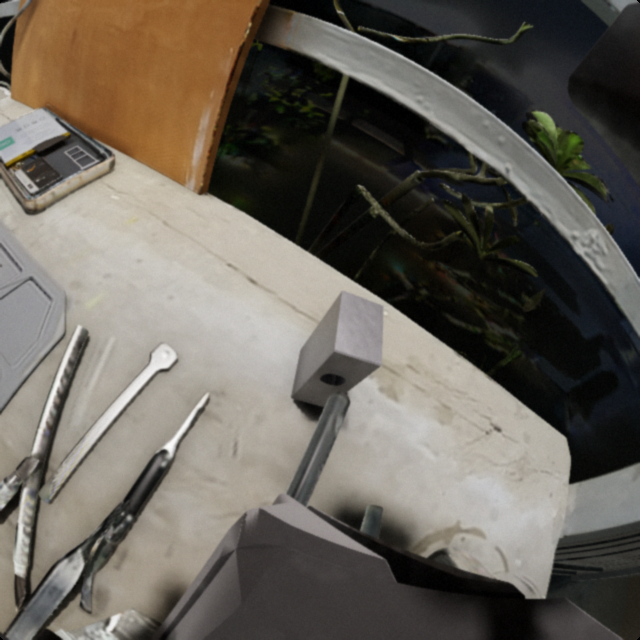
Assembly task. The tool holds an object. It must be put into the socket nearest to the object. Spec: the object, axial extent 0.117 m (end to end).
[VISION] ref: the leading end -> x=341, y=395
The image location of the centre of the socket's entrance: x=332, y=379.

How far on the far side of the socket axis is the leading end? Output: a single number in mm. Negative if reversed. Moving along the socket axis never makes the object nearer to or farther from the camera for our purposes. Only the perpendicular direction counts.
4.6

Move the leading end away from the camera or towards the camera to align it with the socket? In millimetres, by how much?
4.6 mm towards
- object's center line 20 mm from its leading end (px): x=323, y=438
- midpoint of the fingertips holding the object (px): x=289, y=513
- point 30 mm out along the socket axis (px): x=322, y=451
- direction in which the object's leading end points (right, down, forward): [0.38, -0.73, 0.57]
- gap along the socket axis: 4.4 mm
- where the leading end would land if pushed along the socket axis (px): x=342, y=385
